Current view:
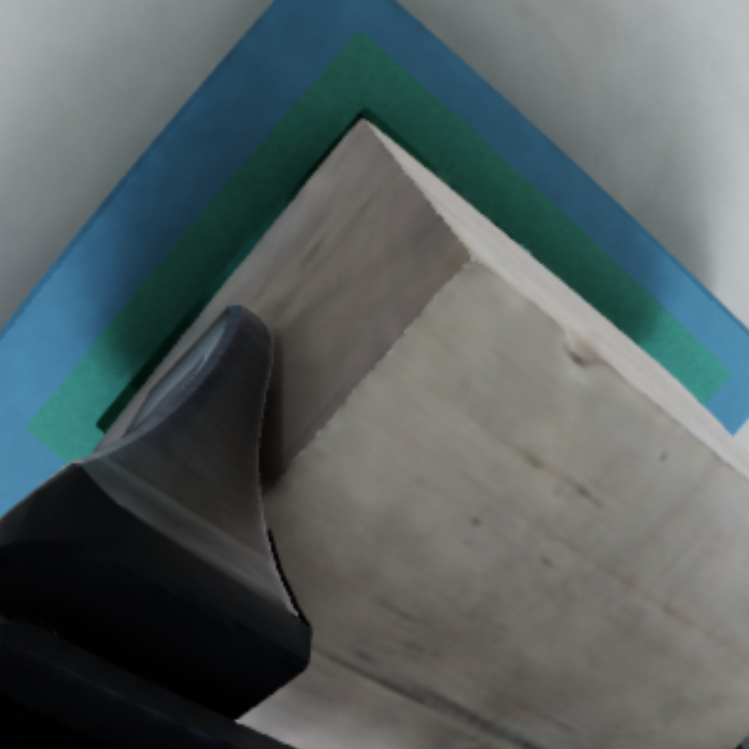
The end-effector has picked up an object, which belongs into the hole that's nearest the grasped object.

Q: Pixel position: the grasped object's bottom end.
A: [389, 414]

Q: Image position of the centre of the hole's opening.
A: [388, 404]

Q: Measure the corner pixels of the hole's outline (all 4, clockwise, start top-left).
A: [365, 105], [670, 379], [407, 663], [93, 424]

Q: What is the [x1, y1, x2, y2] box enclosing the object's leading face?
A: [88, 114, 671, 651]

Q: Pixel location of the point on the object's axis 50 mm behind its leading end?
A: [446, 560]

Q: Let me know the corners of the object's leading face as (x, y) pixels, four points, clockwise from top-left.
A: [360, 114], [671, 373], [412, 651], [88, 451]

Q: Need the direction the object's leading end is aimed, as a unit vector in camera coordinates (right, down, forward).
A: [-0.16, -0.32, 0.93]

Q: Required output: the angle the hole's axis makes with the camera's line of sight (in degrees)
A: 16.5°

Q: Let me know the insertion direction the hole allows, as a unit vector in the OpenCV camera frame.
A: [-0.10, -0.16, 0.98]

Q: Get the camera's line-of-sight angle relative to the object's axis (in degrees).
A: 27.0°

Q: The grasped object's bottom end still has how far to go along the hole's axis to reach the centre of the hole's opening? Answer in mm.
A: 10.0 mm

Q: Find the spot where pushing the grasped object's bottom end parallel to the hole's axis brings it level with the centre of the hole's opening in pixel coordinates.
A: [384, 400]

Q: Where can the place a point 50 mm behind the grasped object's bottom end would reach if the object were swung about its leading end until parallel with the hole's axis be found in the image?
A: [424, 511]

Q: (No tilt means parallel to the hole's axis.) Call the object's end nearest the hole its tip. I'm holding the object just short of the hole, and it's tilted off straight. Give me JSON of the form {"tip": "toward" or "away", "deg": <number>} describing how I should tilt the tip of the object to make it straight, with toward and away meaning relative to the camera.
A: {"tip": "away", "deg": 10.0}

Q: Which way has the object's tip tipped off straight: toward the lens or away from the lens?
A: Toward the lens, by 10.0°.

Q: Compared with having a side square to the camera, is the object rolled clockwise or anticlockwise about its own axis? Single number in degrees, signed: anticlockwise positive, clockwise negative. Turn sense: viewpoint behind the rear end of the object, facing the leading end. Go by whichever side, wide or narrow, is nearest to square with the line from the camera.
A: 30.5

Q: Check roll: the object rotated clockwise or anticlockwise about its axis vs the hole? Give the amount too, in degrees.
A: anticlockwise, 2.0°

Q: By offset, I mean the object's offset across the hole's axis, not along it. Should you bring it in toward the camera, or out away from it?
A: Out away from it

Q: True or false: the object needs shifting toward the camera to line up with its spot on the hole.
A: False
